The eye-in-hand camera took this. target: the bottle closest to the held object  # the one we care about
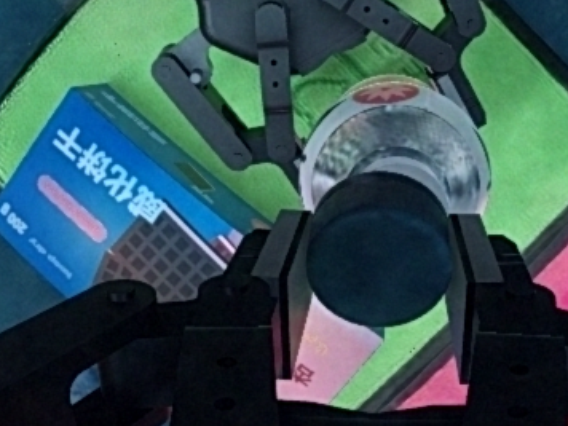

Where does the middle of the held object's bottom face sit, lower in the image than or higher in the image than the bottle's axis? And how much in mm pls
0.6 mm higher

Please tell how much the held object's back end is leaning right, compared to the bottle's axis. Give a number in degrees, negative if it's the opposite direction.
-1

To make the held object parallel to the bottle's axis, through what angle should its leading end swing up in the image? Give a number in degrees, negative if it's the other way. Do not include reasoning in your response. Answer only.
-18

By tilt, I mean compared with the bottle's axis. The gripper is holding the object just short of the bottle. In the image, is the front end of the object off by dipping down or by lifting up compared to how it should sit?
up

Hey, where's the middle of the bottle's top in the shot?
(398, 213)

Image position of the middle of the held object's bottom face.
(380, 231)

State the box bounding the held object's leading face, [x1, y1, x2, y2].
[310, 169, 449, 288]

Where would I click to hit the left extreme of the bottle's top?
(346, 213)

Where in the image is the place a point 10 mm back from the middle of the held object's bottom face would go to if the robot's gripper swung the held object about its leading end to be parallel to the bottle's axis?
(379, 241)

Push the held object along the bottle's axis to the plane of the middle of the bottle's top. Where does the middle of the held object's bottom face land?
(380, 211)
